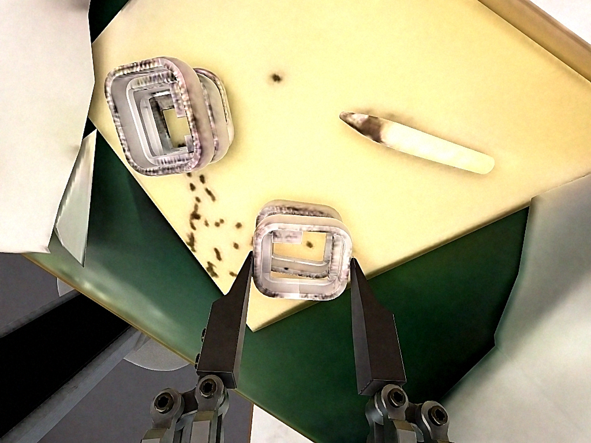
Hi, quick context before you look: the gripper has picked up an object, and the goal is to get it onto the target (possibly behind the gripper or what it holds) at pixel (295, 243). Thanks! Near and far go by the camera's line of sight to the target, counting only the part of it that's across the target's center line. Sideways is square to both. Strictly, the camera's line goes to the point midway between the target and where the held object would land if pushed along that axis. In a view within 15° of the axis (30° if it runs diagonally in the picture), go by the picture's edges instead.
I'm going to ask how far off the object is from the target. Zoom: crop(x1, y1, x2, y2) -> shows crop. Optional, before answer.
crop(170, 130, 380, 340)
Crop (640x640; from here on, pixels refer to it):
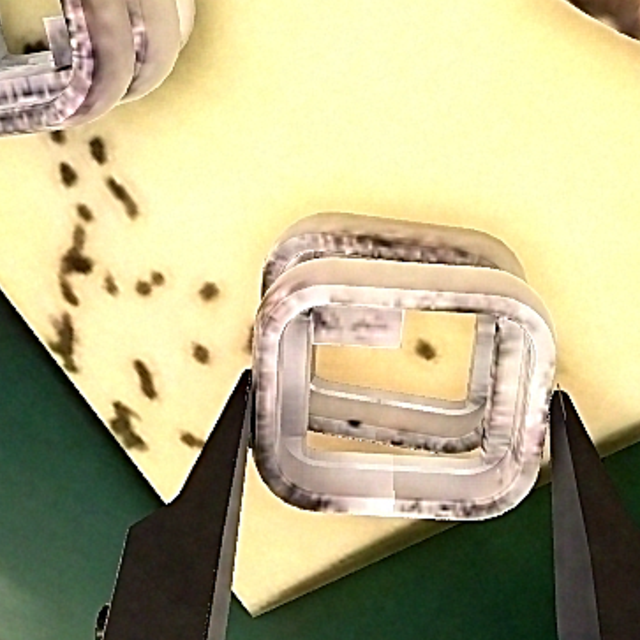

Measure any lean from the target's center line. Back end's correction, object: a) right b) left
b

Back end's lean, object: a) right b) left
a

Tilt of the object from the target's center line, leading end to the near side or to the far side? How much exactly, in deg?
6.7° to the far side

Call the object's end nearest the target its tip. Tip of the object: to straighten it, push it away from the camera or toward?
Toward

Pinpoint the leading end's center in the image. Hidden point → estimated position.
[399, 378]

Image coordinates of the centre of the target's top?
[383, 347]

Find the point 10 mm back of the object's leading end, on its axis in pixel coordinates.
[402, 403]

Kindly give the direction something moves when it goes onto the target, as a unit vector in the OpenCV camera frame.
[0.20, -0.34, 0.92]

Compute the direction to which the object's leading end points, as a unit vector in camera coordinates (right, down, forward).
[-0.02, -0.31, 0.95]

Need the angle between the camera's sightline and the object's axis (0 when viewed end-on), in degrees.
24.5

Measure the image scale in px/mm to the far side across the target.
4.9

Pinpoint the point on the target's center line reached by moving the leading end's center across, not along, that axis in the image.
[373, 367]

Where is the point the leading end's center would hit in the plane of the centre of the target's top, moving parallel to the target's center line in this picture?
[408, 357]

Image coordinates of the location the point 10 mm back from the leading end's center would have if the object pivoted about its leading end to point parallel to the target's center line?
[388, 405]
